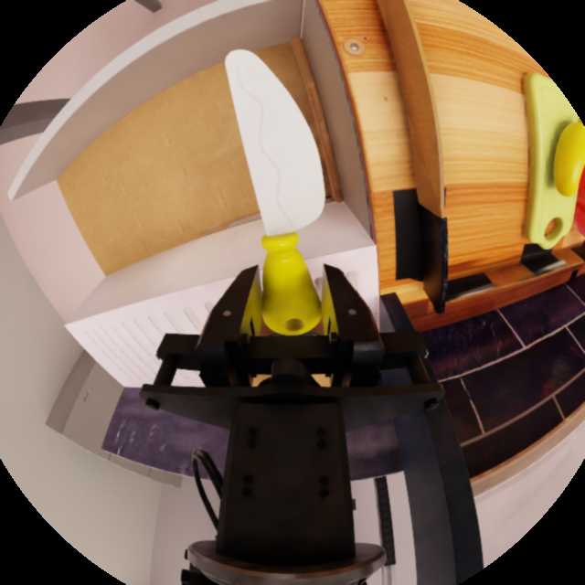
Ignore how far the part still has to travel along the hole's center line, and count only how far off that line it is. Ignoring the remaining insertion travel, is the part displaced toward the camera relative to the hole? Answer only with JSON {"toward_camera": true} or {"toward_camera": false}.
{"toward_camera": false}

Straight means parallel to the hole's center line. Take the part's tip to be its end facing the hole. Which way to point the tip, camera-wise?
Away from the camera.

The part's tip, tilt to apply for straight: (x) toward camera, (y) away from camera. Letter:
y

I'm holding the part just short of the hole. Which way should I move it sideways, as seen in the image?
Left.

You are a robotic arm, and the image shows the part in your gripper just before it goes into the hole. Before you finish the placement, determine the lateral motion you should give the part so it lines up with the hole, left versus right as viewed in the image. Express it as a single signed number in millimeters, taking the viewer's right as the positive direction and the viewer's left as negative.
-2.5 mm

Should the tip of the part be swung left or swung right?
It should be swung left.

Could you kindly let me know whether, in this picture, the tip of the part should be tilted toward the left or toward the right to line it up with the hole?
The tip should be tilted toward the left.
